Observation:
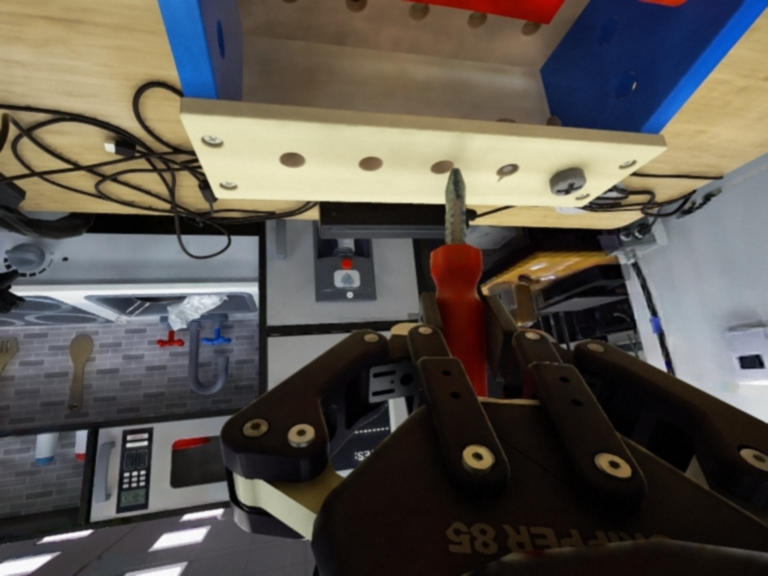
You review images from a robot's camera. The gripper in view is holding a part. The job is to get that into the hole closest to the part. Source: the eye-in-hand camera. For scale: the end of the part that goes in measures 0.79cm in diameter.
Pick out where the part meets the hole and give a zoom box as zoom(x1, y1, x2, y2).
zoom(410, 130, 510, 230)
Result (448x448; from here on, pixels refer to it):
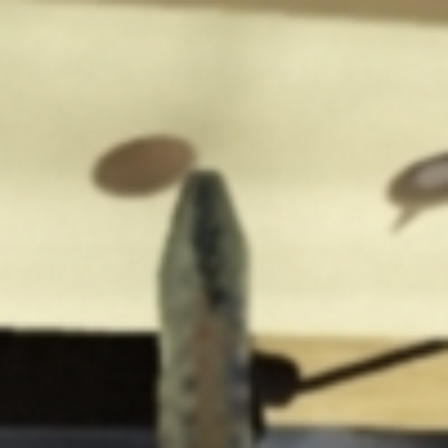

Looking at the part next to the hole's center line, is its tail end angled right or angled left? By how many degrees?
7° left

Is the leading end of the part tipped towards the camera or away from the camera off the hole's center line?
away

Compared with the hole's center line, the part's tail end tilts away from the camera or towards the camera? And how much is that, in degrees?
9° towards

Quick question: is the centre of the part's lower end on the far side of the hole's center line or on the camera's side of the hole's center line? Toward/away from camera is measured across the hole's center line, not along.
camera's side
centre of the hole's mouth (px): (144, 168)
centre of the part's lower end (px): (203, 178)
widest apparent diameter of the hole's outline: 100 px
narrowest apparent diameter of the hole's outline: 54 px
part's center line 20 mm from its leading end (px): (204, 317)
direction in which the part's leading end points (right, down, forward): [0.07, -0.93, 0.37]
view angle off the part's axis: 50°
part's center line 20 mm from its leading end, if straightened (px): (226, 327)
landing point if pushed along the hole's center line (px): (198, 148)
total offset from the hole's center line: 6.9 mm
